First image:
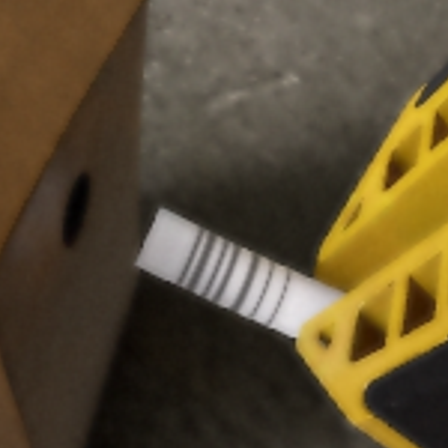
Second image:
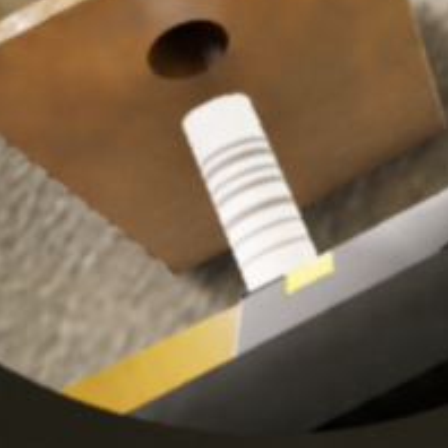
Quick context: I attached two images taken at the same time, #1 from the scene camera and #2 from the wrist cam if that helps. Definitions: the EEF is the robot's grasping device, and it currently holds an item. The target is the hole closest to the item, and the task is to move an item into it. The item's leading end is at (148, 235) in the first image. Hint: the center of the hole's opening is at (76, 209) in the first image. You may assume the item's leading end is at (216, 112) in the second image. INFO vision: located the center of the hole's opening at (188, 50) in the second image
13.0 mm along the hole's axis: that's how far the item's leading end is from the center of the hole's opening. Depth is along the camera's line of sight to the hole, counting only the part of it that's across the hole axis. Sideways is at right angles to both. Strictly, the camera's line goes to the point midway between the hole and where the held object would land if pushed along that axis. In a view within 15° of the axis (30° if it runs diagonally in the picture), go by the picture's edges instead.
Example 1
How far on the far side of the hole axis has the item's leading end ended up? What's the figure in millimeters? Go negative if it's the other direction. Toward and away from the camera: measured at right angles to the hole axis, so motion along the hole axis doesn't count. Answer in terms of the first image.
+0.6
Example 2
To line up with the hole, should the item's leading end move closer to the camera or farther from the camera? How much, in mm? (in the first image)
0.6 mm closer
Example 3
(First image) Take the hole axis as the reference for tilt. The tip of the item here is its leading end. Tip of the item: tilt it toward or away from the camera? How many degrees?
Away, 10°
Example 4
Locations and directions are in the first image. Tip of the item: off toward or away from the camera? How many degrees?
Toward, 10°
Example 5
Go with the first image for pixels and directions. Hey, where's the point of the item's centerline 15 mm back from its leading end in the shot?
(228, 275)
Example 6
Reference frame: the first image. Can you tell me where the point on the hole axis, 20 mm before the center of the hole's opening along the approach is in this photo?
(187, 244)
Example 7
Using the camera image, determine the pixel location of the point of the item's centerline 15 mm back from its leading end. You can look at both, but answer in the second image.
(252, 199)
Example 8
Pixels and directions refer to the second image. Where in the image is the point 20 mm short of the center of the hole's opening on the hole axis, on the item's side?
(230, 144)
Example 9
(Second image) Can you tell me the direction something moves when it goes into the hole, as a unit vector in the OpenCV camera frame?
[-0.42, -0.71, 0.57]
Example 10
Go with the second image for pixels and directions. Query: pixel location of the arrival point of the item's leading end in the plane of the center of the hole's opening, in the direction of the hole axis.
(190, 53)
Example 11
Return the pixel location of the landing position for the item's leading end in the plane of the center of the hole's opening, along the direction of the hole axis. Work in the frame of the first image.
(76, 213)
